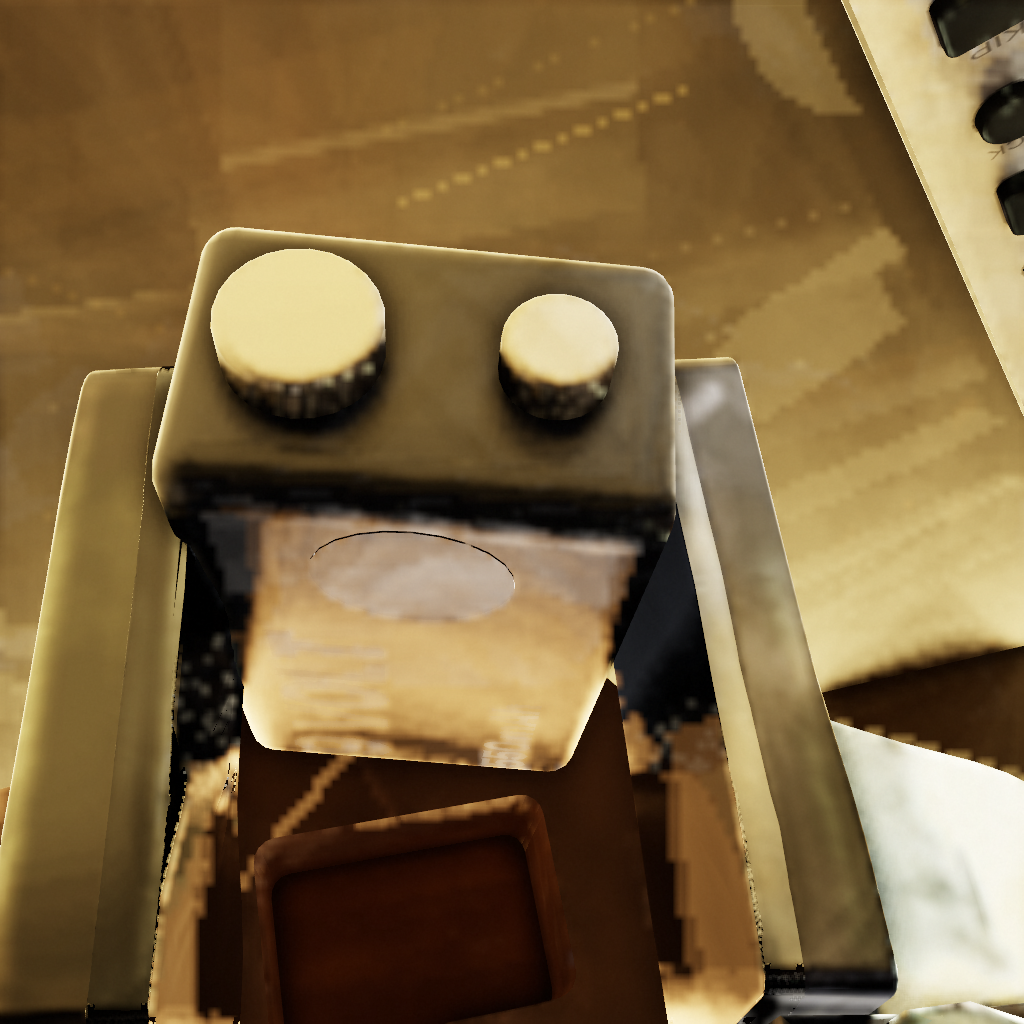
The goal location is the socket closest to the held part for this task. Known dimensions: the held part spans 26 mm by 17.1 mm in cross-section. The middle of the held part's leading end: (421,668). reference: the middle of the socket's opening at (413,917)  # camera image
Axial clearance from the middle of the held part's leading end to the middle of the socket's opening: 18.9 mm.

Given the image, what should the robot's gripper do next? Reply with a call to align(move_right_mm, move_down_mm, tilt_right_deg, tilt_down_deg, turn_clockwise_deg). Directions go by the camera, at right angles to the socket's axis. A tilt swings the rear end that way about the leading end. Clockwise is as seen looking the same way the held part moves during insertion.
align(0.3, 17.4, 1, 0, -15)

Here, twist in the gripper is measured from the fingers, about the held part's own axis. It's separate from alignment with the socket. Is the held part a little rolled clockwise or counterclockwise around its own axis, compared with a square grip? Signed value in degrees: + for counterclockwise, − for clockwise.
-8

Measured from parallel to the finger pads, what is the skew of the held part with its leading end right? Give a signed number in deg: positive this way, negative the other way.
0
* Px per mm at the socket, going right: 10.9
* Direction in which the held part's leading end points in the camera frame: [-0.08, 0.46, 0.88]
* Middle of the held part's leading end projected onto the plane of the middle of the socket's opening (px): (417,733)
